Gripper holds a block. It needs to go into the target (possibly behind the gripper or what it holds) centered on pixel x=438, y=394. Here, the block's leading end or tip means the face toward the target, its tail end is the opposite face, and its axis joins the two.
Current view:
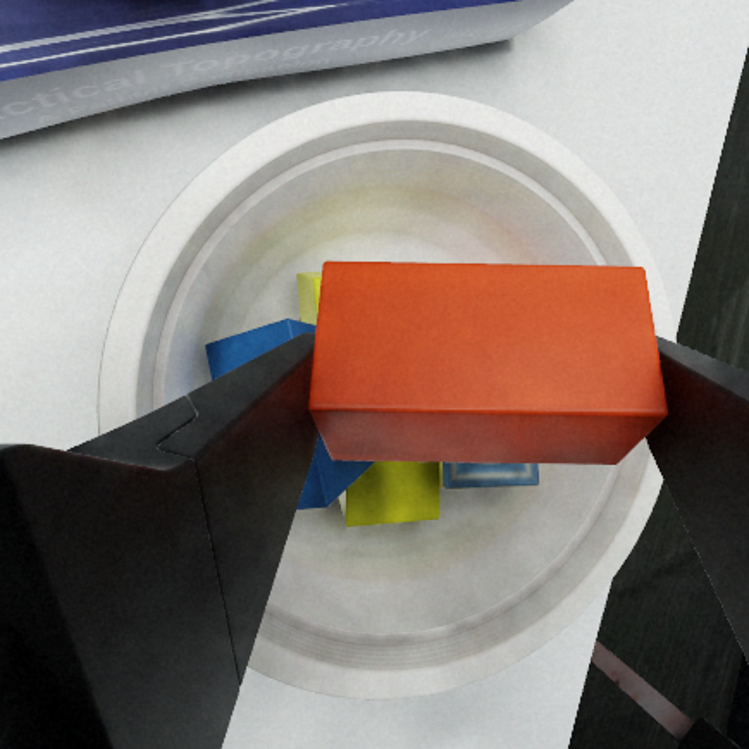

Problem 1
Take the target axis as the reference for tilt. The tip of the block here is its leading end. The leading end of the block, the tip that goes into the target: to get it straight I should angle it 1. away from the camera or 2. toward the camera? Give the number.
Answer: 2
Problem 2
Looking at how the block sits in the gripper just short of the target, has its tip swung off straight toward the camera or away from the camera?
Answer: Its tip has swung 26° away from the camera.
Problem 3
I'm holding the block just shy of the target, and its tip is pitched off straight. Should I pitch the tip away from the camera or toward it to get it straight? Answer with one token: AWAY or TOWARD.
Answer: TOWARD
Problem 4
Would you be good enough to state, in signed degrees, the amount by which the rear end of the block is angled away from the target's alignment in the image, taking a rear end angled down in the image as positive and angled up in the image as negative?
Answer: -17°
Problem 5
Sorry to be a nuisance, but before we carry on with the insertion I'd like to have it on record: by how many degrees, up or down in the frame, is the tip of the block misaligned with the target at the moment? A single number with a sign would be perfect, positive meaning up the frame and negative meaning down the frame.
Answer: -17°
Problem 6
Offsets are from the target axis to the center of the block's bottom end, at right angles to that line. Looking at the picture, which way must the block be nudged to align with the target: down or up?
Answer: Down
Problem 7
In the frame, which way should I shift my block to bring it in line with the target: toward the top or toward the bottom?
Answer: bottom
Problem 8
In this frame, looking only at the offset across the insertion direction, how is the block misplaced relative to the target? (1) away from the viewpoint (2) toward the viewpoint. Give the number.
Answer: 2
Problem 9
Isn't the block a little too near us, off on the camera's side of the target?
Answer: Yes
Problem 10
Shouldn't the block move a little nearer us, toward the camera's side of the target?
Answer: No
